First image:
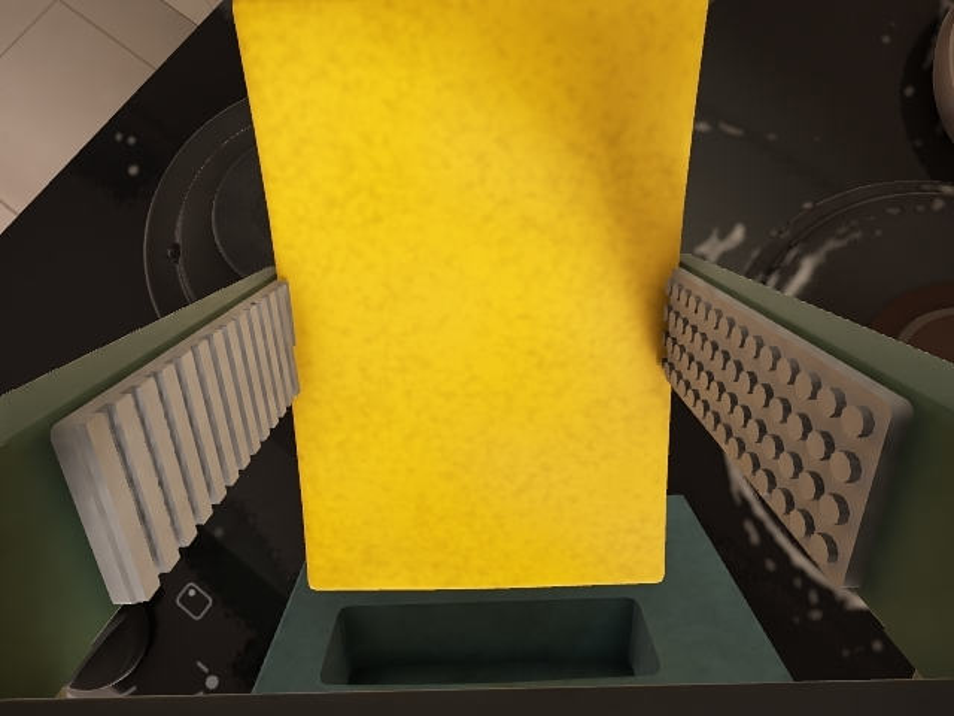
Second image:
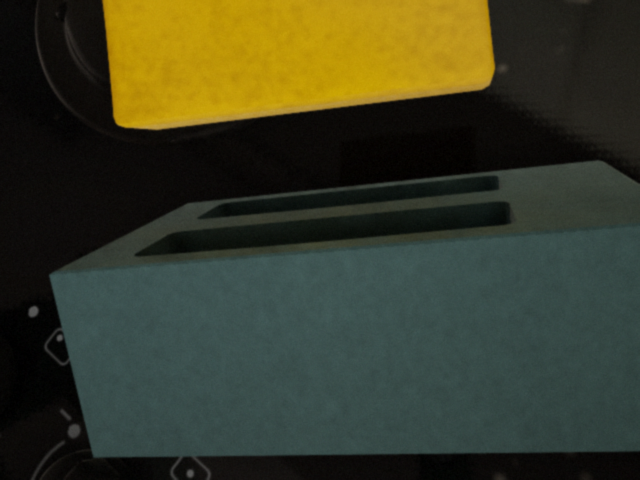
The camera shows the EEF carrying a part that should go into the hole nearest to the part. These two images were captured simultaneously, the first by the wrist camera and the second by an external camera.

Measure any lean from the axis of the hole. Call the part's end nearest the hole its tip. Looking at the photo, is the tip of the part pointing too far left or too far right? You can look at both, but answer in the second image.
It's pointing too far left.
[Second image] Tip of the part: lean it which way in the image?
Right
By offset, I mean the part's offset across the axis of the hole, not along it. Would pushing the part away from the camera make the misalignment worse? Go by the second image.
No
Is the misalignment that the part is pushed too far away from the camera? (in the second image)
No
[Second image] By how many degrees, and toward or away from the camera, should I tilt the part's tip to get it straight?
7 degrees, away from the camera.
